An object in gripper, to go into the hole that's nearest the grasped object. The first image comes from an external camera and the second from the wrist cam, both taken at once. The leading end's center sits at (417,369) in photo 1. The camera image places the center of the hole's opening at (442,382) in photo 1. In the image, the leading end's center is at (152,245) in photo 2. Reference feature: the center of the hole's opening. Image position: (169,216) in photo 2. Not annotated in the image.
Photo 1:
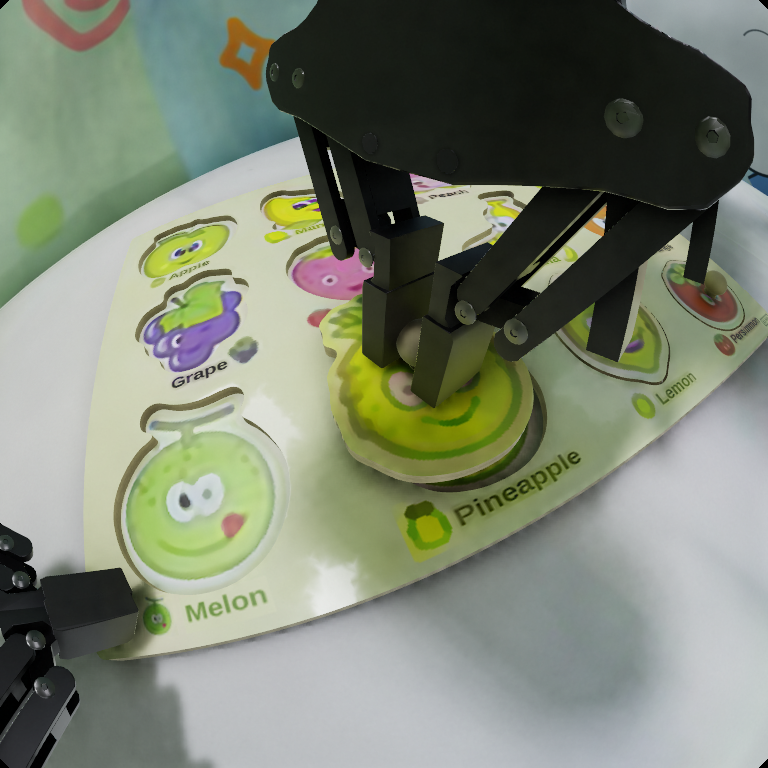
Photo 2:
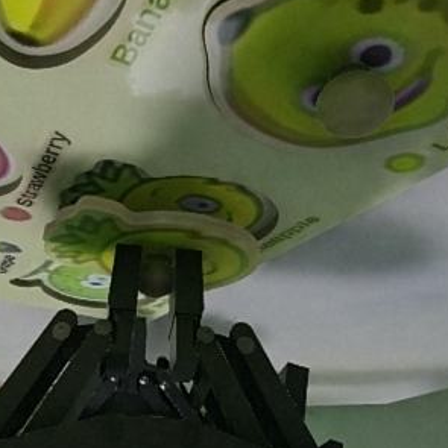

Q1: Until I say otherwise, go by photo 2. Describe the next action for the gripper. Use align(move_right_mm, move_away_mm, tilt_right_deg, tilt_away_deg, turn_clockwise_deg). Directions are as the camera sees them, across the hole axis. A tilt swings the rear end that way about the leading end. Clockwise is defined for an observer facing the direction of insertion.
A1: align(4.5, -5.3, 1, 1, 0)
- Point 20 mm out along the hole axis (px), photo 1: (447,331)
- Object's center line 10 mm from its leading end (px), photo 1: (418,342)
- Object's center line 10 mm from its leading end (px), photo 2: (150,276)
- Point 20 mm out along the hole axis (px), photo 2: (166,280)
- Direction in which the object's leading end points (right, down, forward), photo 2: [0.06, -0.89, 0.46]
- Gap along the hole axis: 7.2 mm
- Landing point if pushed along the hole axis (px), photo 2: (153,223)
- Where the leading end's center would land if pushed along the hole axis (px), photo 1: (417,385)
